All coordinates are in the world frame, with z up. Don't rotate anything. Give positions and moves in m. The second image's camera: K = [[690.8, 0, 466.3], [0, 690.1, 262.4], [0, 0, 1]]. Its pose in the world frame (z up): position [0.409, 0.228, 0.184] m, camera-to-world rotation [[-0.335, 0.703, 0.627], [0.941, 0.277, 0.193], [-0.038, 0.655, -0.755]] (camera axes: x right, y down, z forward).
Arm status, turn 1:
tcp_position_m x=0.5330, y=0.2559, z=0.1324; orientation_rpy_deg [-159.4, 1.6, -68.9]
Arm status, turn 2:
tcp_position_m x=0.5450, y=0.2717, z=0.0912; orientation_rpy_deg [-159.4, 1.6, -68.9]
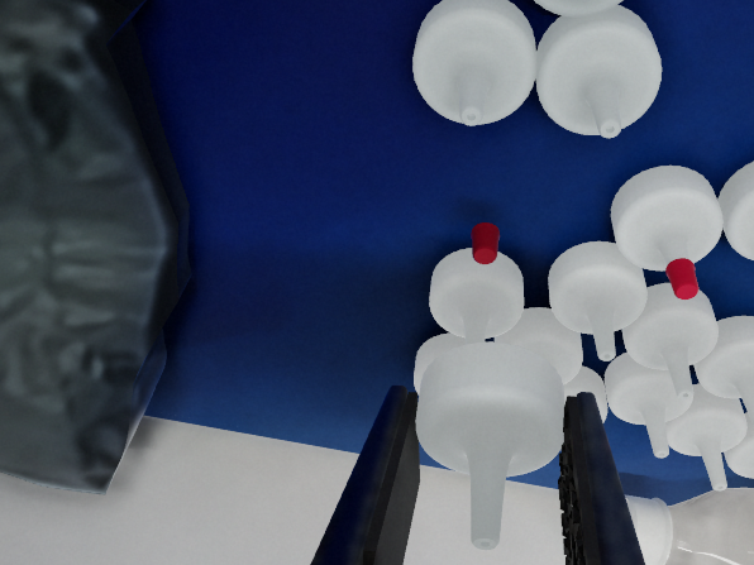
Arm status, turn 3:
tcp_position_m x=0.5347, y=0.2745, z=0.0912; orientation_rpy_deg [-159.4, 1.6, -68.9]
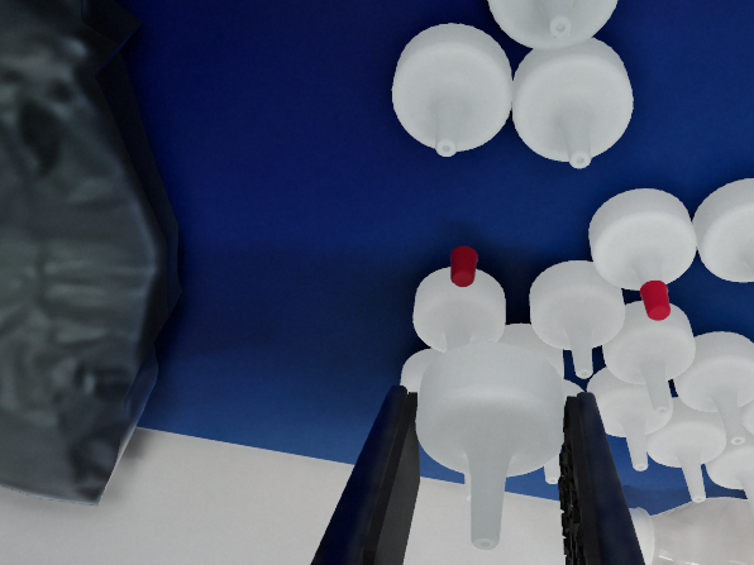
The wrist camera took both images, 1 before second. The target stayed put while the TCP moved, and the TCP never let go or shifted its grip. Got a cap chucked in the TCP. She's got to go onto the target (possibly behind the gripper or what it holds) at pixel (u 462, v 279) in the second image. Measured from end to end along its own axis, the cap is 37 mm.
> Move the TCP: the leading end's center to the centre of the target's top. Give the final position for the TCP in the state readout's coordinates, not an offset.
x=0.5415, y=0.2678, z=0.0489

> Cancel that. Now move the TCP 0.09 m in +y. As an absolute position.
x=0.5347, y=0.3645, z=0.0912

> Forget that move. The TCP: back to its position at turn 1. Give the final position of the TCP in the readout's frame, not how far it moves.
x=0.5330, y=0.2559, z=0.1324
